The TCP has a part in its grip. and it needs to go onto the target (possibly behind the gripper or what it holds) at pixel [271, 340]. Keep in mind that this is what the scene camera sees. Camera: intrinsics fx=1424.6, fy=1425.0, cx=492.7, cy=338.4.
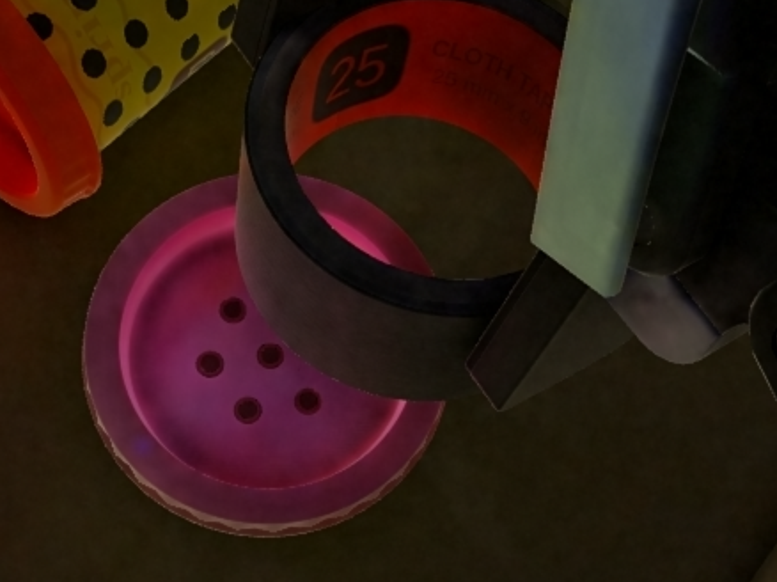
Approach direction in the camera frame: [-0.16, 0.25, 0.96]
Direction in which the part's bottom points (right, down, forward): [-0.20, 0.39, 0.90]
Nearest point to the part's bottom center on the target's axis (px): [273, 308]
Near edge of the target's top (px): [229, 519]
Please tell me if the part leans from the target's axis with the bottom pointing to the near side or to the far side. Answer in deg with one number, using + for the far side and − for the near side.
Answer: -9
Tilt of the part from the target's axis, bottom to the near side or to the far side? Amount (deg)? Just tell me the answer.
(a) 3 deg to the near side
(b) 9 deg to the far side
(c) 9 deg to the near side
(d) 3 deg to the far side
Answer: c
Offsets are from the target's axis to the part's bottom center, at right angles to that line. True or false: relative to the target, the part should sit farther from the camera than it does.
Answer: False
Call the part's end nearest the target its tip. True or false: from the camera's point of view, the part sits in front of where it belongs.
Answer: False
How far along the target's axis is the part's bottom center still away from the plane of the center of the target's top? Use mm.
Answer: Unclear from nearly end-on: about 1 to 22 mm. A side view would settle it.
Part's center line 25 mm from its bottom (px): [447, 137]
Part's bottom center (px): [414, 237]
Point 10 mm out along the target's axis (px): [272, 321]
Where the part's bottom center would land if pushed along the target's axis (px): [401, 273]
